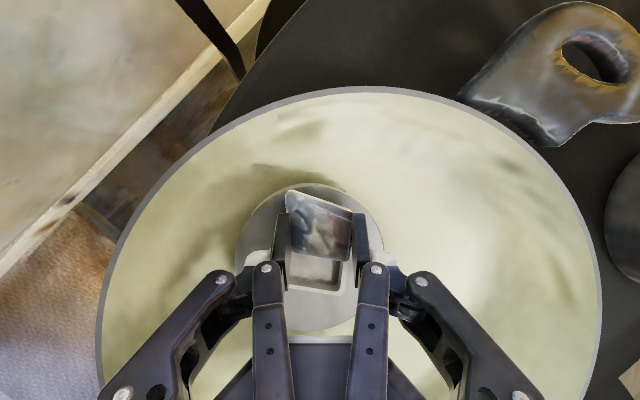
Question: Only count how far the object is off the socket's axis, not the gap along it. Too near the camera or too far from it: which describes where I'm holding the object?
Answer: Too near the camera.

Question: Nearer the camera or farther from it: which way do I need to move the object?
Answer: Farther from it.

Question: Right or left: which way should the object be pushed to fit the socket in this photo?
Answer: It should be pushed to the left.
